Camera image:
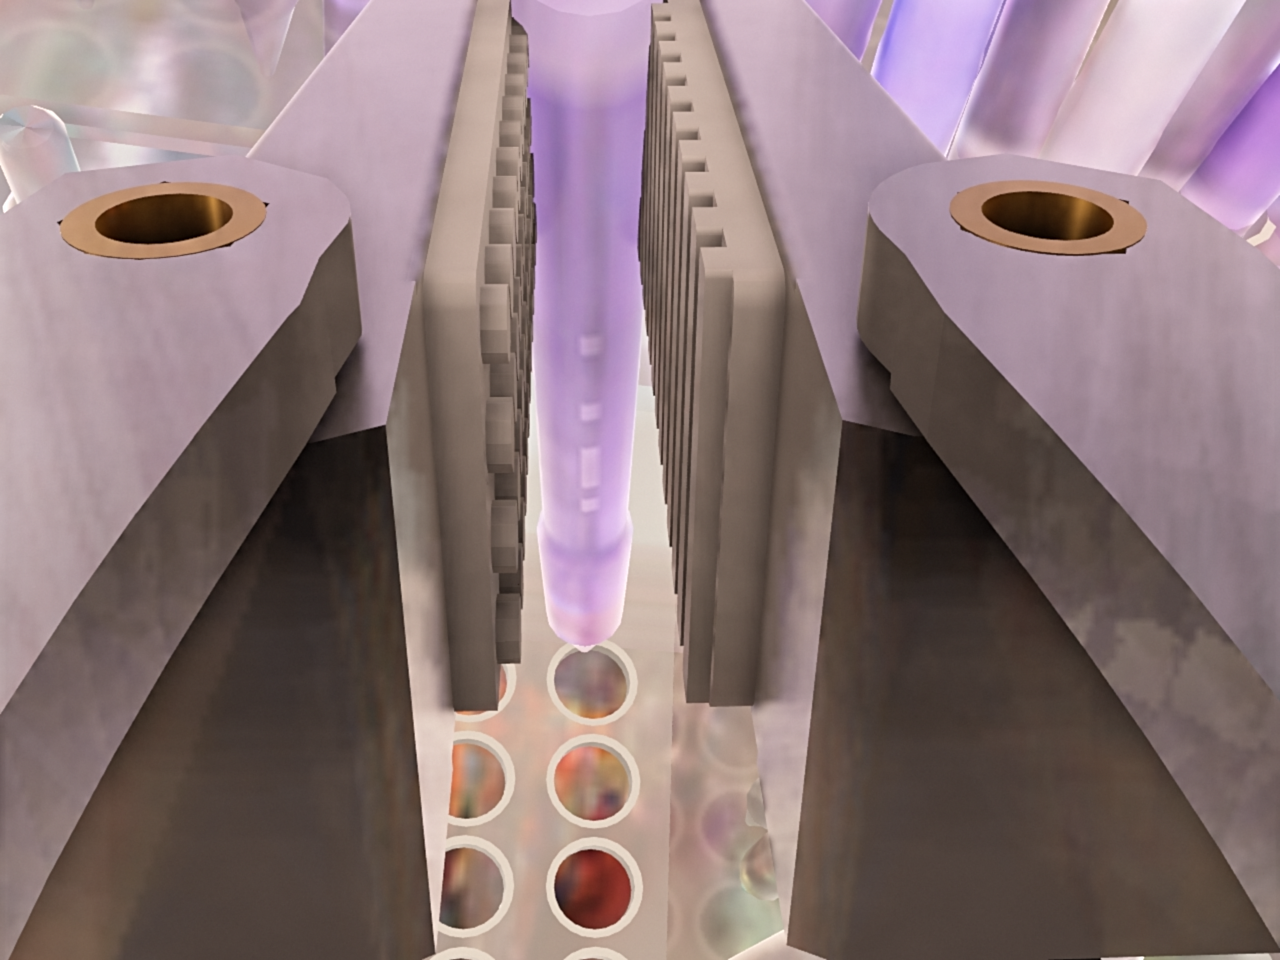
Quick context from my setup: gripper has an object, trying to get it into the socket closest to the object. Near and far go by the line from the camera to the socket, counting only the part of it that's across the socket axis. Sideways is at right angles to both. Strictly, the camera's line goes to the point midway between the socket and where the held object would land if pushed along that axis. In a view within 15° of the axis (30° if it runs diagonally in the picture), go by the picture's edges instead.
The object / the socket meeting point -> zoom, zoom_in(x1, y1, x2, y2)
zoom_in(490, 580, 690, 780)
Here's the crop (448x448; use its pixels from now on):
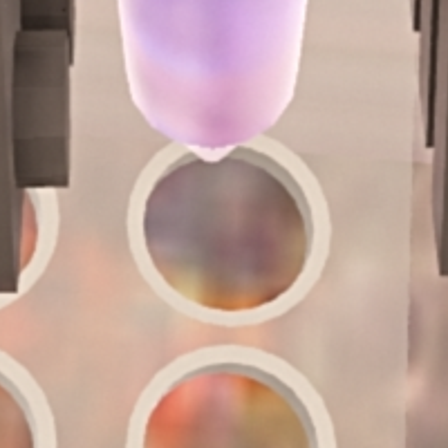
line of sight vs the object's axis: 19°
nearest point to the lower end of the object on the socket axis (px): (244, 196)
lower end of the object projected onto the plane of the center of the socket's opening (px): (197, 181)
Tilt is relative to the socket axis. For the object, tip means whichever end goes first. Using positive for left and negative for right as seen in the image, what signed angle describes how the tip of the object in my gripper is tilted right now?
-8°
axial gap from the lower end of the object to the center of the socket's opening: 6.3 mm
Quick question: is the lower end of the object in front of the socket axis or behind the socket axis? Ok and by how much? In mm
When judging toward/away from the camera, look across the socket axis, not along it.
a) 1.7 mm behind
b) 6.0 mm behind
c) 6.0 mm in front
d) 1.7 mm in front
a
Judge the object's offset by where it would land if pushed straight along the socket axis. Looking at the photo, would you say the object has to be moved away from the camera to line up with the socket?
No
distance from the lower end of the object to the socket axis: 3.7 mm
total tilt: 9°
